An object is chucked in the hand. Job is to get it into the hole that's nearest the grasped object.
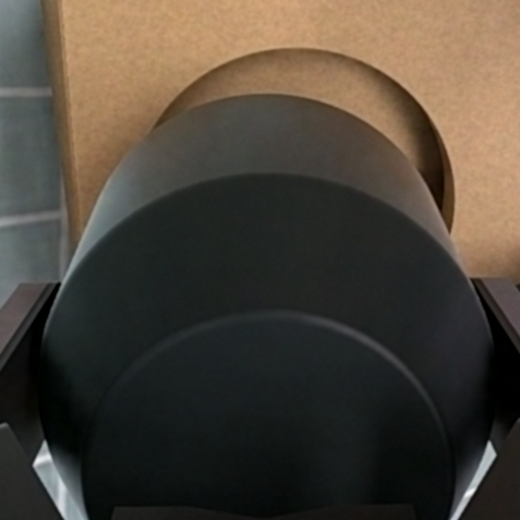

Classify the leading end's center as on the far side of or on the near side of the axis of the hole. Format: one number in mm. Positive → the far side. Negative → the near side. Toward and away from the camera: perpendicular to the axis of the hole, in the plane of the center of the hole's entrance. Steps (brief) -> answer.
Leading end at [265, 270], hole at [293, 207]
Gap along the axis ≈ 25.3 mm
Pushed straight in, it lands at [265, 226]
Its miss has a component of 17.1 px to the far side
Scale that way ≈ 3.87 px/mm
Offset = 17.1 / 3.87 = 4.4 mm
So: 4.4
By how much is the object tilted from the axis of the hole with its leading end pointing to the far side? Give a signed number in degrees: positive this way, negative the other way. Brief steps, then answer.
Leading end at [265, 270]
50 mm back along its center line: [267, 402]
If it were straight, that would be at [267, 408]
The difference has a component of 6.6 px to the near side
At about 5.79 px/mm, that's 6.6 / 5.79 = 1.1 mm
Its rear end leans asin(1.1 / 50) = 1° that way, so its leading end points to the far side
So: 1
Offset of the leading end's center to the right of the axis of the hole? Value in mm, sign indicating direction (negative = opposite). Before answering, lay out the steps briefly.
Leading end at [265, 270], hole at [293, 207]
Gap along the axis ≈ 25.3 mm
Pushed straight in, it lands at [265, 226]
Its miss has a component of 29.8 px left
Scale that way ≈ 4.12 px/mm
Offset = 29.8 / 4.12 = 7.2 mm
So: -7.2
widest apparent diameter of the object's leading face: 360 px
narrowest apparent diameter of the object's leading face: 335 px
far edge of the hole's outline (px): [301, 352]
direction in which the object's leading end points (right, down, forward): [0.00, -0.22, 0.98]
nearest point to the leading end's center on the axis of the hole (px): [298, 248]
